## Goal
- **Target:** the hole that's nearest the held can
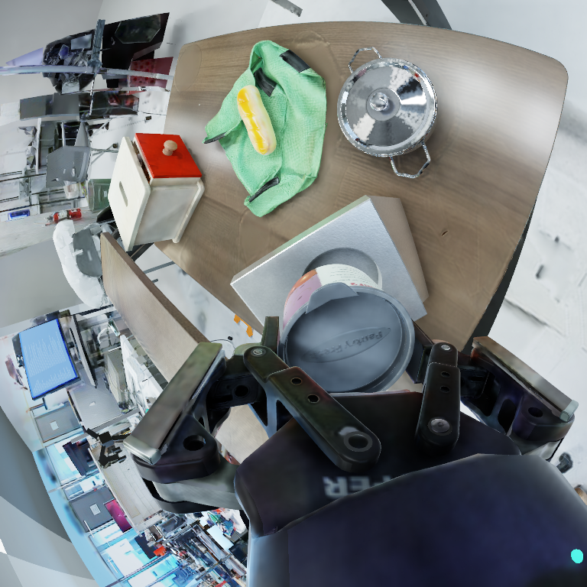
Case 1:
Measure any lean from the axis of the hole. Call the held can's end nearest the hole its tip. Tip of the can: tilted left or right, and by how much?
Left by 3°
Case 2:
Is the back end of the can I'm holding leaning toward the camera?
Yes.
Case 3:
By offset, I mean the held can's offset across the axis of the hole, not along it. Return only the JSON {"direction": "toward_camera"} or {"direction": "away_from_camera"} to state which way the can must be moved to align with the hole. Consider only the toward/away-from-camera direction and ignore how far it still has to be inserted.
{"direction": "away_from_camera"}
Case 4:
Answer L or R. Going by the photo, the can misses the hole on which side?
L
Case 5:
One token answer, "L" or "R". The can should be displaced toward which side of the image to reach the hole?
R
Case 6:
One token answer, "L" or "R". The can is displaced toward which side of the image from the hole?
L
